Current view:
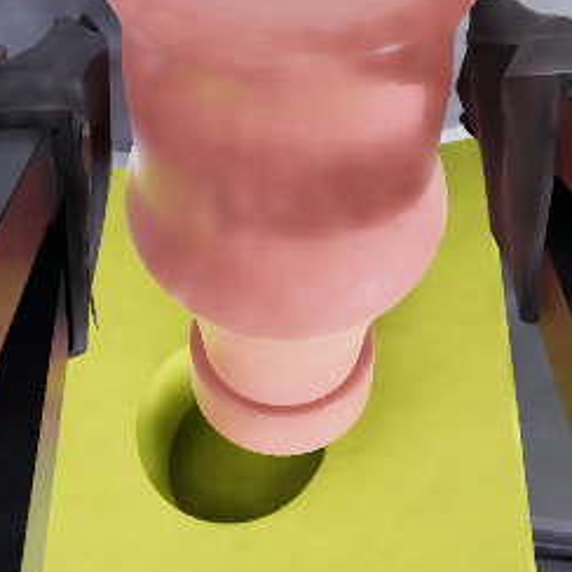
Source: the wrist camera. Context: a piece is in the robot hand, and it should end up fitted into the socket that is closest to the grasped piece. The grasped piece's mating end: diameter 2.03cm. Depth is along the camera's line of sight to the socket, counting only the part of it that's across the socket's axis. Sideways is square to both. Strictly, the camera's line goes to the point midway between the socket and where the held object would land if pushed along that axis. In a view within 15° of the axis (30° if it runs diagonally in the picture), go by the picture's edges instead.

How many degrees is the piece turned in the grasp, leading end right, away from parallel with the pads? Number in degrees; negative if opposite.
1

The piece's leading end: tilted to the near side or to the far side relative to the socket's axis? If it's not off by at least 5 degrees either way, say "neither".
Near side

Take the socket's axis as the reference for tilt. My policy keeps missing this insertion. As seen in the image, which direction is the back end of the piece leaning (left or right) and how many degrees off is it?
Right, 14 degrees

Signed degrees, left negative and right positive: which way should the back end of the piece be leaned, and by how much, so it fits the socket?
-14°

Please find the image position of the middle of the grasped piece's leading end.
(281, 379)

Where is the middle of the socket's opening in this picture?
(232, 425)

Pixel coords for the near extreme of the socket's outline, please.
(280, 509)

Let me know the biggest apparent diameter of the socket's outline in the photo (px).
199 px

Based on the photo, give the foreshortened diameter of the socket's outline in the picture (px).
187 px

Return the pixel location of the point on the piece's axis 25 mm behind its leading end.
(283, 257)

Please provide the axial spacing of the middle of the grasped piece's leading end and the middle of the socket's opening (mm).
7 mm

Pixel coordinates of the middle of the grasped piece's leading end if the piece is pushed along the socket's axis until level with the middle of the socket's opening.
(290, 396)

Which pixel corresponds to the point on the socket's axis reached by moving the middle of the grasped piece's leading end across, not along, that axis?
(221, 408)
